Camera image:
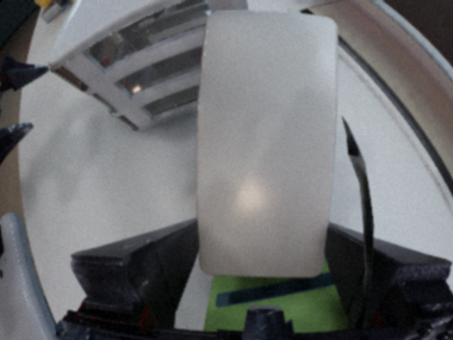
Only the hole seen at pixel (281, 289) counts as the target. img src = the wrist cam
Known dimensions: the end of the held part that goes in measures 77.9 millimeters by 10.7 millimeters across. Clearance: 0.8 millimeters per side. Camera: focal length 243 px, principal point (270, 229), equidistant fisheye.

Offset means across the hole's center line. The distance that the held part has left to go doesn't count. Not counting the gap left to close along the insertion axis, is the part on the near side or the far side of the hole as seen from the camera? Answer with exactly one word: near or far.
near
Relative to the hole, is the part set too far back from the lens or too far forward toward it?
Too far forward toward the lens, 6.7 mm.
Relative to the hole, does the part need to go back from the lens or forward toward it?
Back from the lens, 6.7 mm.
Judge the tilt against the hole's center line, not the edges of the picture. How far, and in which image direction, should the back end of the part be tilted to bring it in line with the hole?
15° to the left
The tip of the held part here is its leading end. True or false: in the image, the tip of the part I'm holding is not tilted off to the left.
False
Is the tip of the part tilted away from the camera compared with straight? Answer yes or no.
no
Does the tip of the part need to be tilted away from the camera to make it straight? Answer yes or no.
yes
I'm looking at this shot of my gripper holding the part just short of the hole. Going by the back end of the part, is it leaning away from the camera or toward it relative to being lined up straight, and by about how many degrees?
Away from the camera, 10°
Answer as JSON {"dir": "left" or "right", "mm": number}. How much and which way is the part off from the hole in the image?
{"dir": "left", "mm": 10.6}
